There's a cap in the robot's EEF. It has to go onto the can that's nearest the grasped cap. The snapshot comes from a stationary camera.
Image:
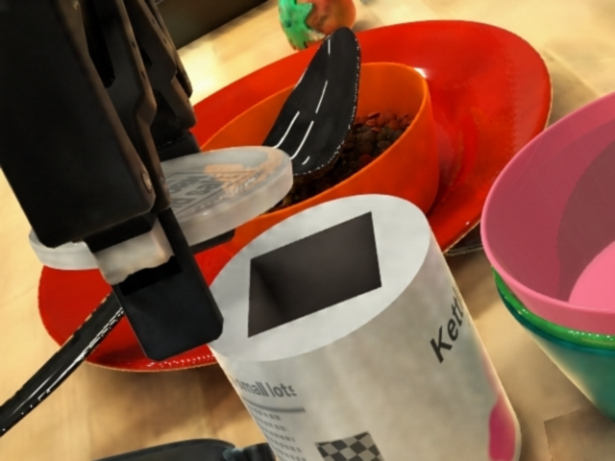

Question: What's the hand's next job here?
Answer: Swing the cap's rear end 12.7 deg left and 10.7 deg closer to the camera, pivoting on its lower end. Move the cap 28 mm right and 16 mm closer to the camera. Then push it straight on.
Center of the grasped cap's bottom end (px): (166, 215)
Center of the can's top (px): (311, 271)
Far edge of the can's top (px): (277, 222)
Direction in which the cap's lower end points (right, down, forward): [0.26, 0.92, 0.30]
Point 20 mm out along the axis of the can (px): (282, 219)
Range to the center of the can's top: 32.8 cm
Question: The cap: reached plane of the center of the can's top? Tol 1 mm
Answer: No
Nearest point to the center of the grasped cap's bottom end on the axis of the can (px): (264, 187)
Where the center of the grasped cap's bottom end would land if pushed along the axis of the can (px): (215, 295)
